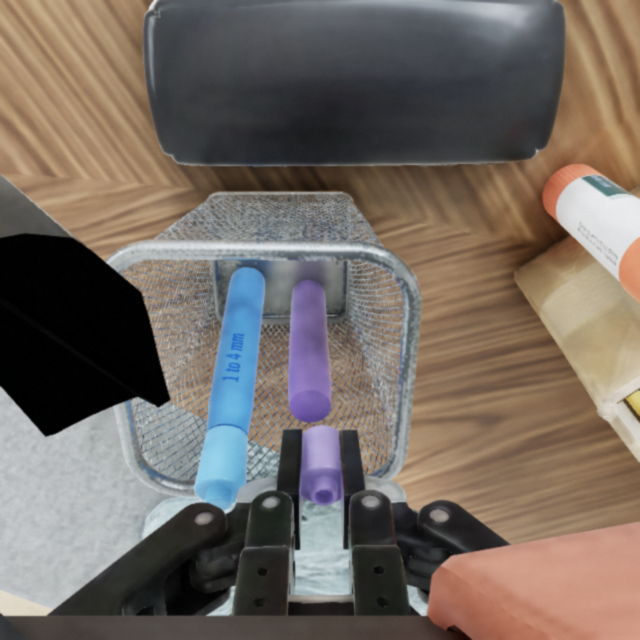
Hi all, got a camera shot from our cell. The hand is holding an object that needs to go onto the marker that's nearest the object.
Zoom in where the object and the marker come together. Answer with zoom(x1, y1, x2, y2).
zoom(250, 360, 440, 550)
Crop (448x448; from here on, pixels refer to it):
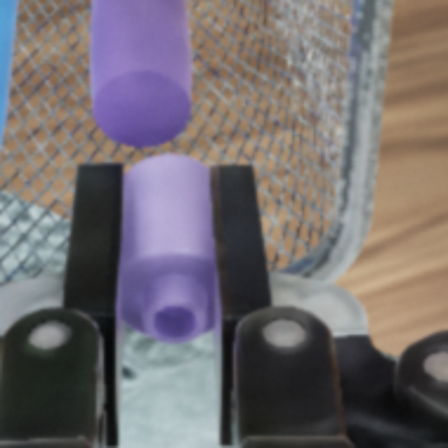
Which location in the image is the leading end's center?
(169, 191)
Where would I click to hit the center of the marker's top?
(141, 110)
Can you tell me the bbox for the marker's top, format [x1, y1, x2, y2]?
[92, 69, 192, 148]
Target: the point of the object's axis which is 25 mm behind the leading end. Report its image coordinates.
(173, 318)
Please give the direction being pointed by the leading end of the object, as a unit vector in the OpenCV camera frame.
[-0.02, -0.51, 0.86]
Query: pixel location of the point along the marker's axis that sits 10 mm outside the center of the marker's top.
(141, 152)
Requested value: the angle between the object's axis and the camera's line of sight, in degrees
42.7°
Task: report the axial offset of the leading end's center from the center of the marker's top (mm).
11 mm
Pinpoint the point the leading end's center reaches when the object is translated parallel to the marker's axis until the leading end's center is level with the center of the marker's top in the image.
(169, 144)
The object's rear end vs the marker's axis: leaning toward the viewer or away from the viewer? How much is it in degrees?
away, 0.8°
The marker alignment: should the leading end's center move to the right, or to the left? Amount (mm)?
left, 4 mm
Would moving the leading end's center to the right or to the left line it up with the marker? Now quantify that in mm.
left, 4 mm
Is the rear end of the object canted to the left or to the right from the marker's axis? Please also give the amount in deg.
right, 0.7°
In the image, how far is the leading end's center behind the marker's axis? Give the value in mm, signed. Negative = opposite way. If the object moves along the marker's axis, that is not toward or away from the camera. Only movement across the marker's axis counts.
+7
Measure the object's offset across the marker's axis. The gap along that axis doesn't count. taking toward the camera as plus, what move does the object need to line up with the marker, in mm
+7 mm
